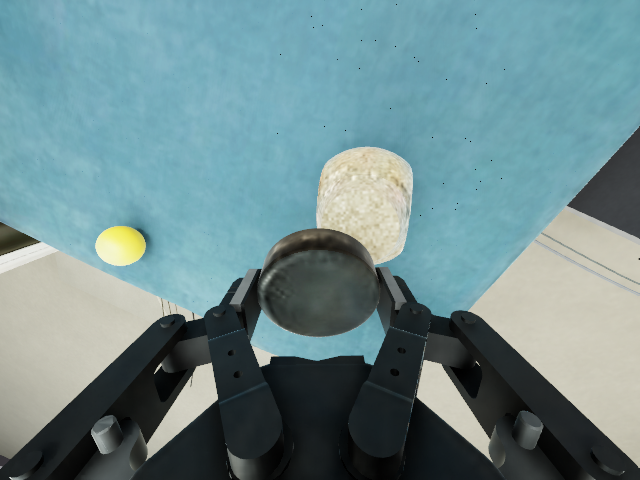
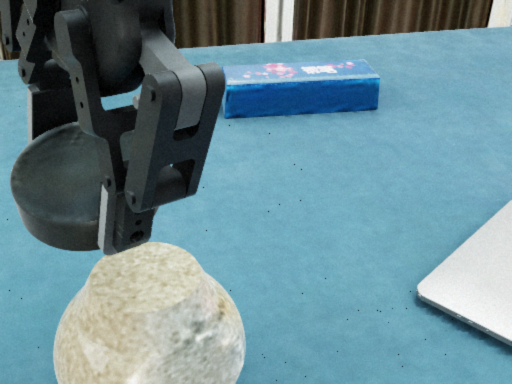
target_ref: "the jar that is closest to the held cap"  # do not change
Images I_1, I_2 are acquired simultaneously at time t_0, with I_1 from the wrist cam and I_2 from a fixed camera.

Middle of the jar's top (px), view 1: x=359, y=229
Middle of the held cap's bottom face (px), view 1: x=318, y=275
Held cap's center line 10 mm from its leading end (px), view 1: x=318, y=287
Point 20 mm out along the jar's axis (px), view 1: x=356, y=241
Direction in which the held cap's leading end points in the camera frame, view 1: [0.00, -0.55, 0.84]
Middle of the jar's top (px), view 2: x=145, y=274
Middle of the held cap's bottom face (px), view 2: x=91, y=196
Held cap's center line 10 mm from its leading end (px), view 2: x=88, y=181
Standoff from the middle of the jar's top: 41.1 mm
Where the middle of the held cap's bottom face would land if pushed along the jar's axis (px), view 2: x=100, y=264
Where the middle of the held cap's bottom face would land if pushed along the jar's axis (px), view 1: x=330, y=246
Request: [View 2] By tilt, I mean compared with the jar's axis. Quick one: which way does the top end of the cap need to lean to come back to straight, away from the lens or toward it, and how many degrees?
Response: Away from the lens, 15°
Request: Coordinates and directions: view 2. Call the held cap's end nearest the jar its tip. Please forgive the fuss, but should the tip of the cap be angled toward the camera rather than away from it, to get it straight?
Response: Yes
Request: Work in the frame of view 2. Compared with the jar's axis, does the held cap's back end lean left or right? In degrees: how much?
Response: 3° left
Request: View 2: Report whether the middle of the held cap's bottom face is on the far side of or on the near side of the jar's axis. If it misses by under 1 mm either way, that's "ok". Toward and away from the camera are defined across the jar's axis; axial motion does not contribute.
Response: Far side
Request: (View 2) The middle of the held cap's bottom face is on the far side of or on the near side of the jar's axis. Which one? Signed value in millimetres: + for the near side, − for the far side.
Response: -12.1
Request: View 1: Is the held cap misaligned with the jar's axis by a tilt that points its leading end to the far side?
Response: No
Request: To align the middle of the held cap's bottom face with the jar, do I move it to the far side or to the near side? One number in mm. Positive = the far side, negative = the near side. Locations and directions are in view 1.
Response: -19.2
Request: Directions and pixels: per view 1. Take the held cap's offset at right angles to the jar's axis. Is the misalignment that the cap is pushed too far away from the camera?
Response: Yes
